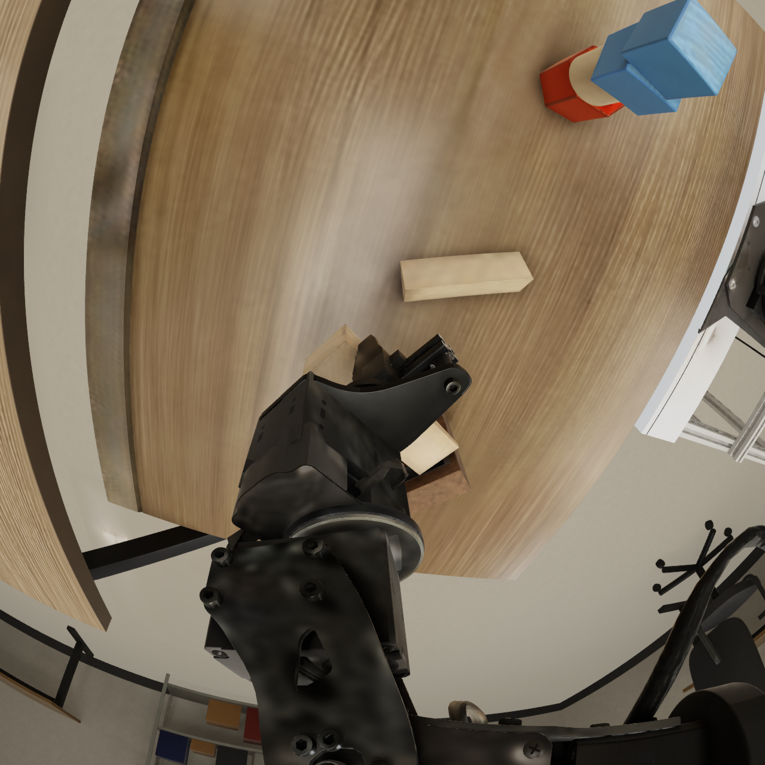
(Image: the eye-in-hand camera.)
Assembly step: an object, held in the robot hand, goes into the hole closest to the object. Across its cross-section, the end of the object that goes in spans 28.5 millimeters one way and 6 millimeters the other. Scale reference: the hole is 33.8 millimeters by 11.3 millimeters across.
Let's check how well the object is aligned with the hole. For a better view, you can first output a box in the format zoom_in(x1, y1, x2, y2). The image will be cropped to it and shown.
zoom_in(330, 300, 640, 610)
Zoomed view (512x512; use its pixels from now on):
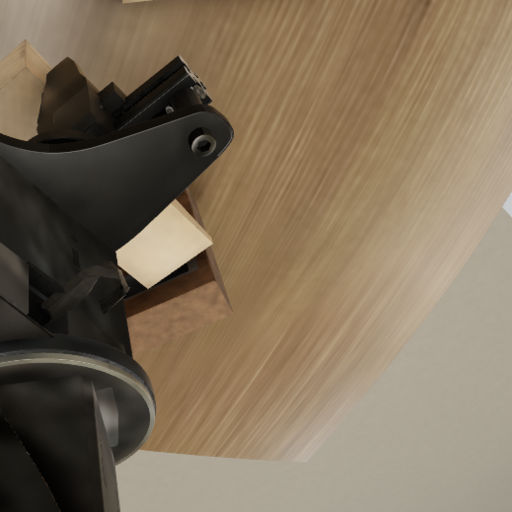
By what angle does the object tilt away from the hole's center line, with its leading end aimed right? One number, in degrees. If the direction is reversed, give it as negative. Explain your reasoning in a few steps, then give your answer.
Leading end at (180, 264)
50 mm back along its center line: (83, 173)
If it were straight, that would be at (116, 155)
The difference has a component of 36.8 px left
At about 3.26 px/mm, that's 36.8 / 3.26 = 11.3 mm
Its back end leans asin(11.3 / 50) = 13° that way, so its leading end points right
=> 13
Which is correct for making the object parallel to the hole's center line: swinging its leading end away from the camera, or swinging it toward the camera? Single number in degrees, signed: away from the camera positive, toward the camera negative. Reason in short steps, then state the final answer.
If it were straight, the object would be seen about 50° from end-on
It's seen about 55° from end-on
Its back end leans 55 - 50 = 5° away from the camera, so its leading end points toward the camera
=> 5
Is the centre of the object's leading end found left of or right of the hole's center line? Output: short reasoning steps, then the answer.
Leading end at (180, 264), hole at (144, 279)
Gap along the axis ≈ 7.1 mm
Pushed straight in, it lands at (188, 277)
Its miss has a component of 38.1 px right
Scale that way ≈ 2.79 px/mm
Offset = 38.1 / 2.79 = 13.7 mm
=> Right
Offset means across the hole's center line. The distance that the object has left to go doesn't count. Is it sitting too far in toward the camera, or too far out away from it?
Too far in toward the camera
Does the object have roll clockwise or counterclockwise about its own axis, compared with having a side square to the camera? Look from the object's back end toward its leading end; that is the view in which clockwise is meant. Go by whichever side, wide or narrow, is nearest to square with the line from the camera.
Clockwise
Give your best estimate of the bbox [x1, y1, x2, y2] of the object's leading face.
[147, 238, 214, 290]
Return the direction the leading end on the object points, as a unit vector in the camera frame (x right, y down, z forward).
[0.66, 0.65, 0.37]
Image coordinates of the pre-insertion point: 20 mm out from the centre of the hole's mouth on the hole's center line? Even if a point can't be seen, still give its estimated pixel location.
(120, 242)
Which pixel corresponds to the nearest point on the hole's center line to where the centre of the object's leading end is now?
(136, 266)
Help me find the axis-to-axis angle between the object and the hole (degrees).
14°
